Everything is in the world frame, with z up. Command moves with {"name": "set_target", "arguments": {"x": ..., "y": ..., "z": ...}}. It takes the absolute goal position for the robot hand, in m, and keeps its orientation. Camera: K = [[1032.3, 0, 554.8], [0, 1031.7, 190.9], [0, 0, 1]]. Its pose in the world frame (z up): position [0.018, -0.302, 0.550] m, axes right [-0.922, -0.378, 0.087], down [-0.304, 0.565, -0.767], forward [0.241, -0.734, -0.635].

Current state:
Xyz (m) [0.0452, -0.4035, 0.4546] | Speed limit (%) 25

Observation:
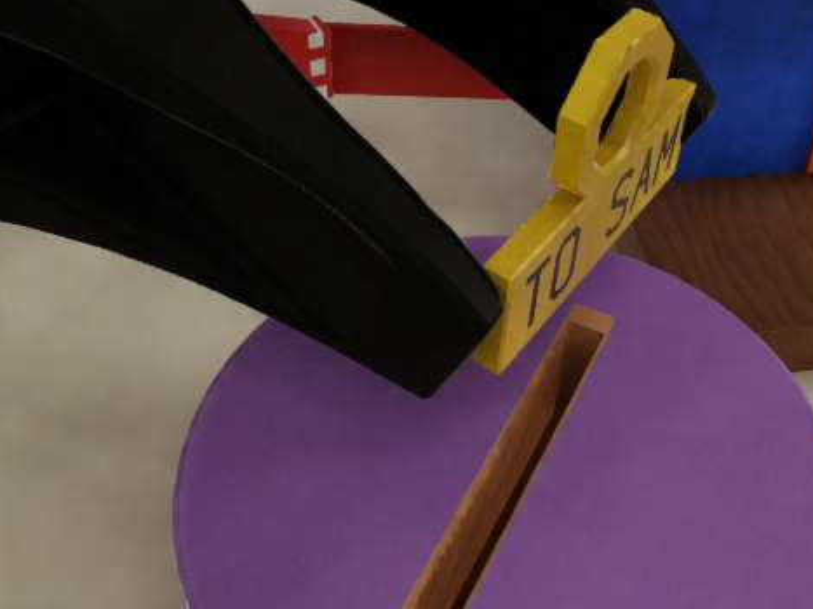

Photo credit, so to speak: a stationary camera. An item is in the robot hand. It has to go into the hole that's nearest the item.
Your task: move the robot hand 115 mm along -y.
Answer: {"name": "set_target", "arguments": {"x": 0.0452, "y": -0.5185, "z": 0.4546}}
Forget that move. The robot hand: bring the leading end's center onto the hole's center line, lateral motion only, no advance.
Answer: {"name": "set_target", "arguments": {"x": 0.0450, "y": -0.3833, "z": 0.4546}}
